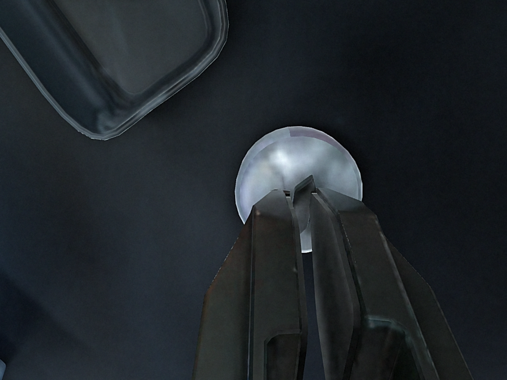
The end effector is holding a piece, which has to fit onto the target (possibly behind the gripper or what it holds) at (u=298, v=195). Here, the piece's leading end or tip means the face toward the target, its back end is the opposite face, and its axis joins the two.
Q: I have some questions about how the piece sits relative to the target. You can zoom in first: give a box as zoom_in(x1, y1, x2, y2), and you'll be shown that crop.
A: zoom_in(190, 50, 420, 280)
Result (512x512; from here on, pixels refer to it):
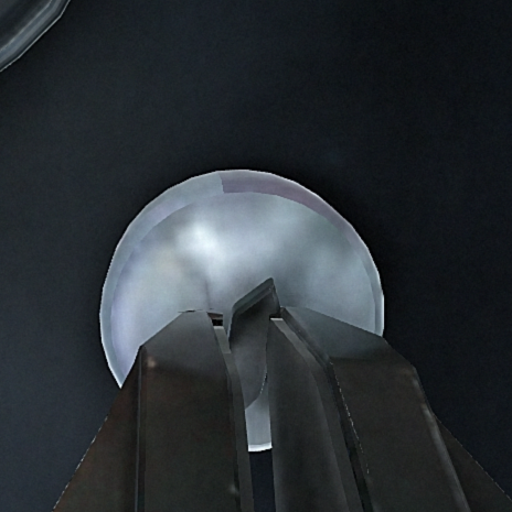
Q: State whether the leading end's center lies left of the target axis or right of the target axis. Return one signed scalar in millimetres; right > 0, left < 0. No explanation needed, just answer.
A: 0.1
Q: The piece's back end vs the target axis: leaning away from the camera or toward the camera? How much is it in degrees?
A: away, 16 deg
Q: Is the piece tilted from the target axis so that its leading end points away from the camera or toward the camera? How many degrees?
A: toward, 16 deg
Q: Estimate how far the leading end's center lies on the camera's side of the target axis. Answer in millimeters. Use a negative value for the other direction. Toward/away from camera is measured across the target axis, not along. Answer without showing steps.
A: -0.6
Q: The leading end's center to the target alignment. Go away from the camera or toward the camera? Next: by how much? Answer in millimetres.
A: toward, 0.6 mm
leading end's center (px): [249, 344]
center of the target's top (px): [242, 323]
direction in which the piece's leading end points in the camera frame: [0.02, -0.52, 0.85]
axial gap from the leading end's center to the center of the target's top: 7.8 mm
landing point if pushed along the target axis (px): [244, 327]
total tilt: 17 deg
